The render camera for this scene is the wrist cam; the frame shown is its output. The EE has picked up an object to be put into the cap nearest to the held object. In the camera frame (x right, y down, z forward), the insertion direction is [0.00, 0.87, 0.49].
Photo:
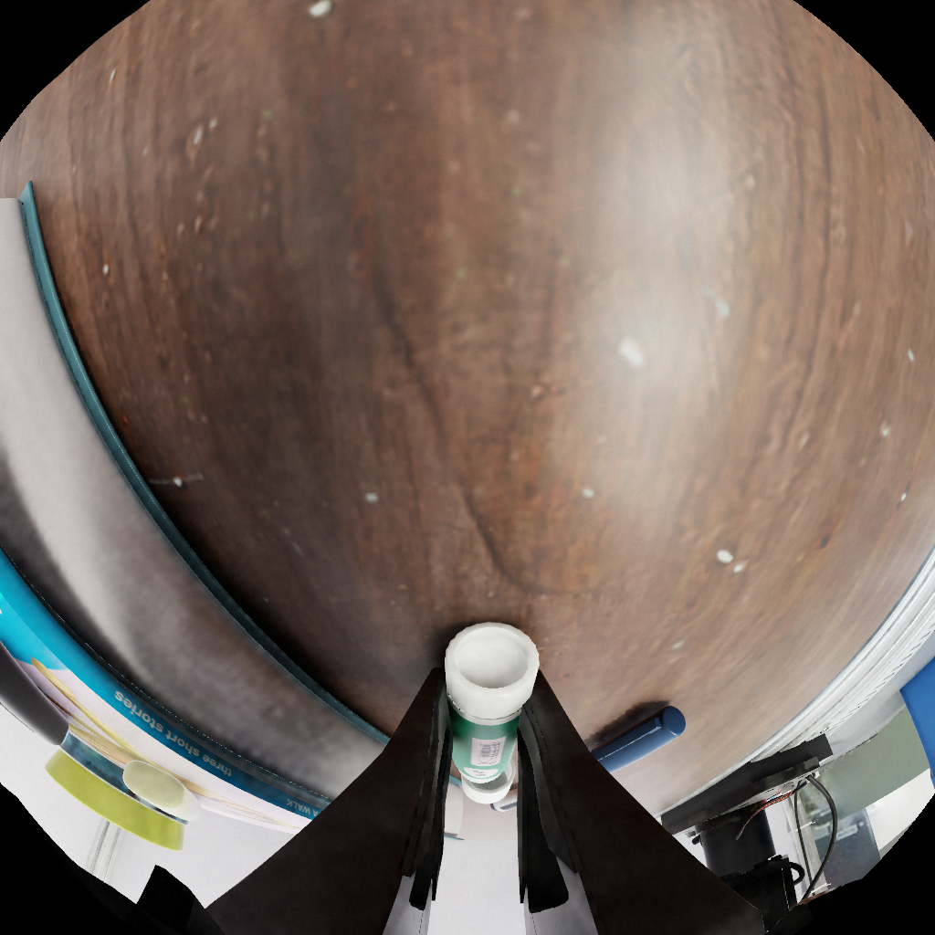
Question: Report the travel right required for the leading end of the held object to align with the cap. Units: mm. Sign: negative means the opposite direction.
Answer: 3
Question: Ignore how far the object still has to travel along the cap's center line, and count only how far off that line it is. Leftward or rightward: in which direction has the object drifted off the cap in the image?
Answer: Leftward
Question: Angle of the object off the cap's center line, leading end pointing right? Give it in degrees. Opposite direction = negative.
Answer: 0
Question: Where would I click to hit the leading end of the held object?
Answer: [480, 764]
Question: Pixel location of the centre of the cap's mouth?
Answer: [488, 769]
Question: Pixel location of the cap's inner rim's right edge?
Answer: [512, 771]
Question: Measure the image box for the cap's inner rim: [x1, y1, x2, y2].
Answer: [465, 749, 511, 789]
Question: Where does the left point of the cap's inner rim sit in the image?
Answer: [464, 766]
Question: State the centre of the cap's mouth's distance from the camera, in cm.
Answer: 15.4 cm
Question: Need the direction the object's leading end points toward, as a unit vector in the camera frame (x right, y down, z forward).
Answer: [-0.01, 0.87, 0.49]
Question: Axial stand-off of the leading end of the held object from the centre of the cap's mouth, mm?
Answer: 4 mm
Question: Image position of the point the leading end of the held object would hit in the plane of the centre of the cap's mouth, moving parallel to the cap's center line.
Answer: [480, 768]
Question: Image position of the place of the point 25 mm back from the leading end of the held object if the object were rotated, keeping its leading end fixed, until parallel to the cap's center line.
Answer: [482, 741]
